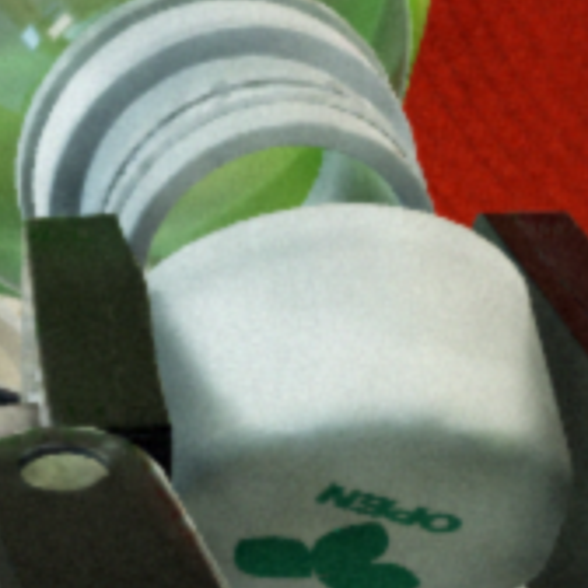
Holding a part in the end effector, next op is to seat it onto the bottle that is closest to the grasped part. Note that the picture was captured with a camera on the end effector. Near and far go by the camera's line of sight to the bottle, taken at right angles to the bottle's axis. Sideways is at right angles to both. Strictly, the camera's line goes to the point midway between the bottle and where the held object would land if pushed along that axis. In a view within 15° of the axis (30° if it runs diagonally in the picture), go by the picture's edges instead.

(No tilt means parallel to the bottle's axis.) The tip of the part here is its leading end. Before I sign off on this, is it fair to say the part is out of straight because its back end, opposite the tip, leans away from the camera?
Yes
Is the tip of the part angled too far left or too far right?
Too far right
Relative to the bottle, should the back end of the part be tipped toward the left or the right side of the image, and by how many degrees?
Toward the right side, 17 degrees
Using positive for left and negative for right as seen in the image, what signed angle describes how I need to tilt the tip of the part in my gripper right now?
17°
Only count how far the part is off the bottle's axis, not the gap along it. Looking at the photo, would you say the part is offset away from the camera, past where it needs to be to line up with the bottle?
No
